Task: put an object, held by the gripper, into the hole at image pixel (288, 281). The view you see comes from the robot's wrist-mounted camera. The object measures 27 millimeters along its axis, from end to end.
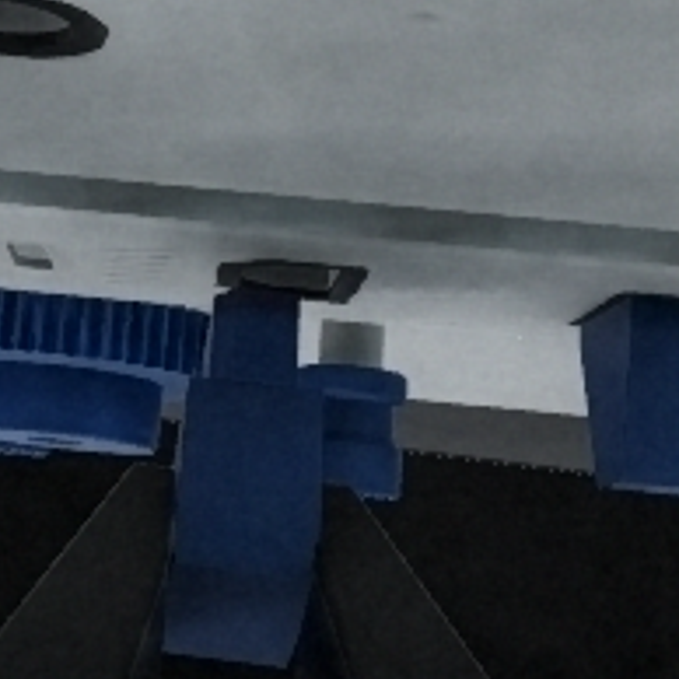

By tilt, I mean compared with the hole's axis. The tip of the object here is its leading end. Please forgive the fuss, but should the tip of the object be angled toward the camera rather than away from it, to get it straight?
Yes
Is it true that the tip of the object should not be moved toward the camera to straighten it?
No
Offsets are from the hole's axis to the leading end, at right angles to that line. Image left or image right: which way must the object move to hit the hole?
Image right
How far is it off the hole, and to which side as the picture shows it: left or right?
4 mm to the left
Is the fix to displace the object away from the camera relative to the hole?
Yes
